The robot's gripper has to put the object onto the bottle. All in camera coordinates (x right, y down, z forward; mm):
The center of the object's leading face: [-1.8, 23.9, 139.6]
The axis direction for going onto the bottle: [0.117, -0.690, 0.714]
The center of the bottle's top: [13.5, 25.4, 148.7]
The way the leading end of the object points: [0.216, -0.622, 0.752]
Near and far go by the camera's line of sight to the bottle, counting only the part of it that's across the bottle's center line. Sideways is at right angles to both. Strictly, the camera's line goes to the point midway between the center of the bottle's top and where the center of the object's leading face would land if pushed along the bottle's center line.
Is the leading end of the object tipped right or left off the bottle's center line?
Right
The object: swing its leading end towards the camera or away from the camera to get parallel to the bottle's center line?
Towards
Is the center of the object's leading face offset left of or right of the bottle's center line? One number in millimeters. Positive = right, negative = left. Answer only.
-14.8
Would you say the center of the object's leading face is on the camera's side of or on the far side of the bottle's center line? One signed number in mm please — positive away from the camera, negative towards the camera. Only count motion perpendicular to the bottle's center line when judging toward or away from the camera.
-6.9
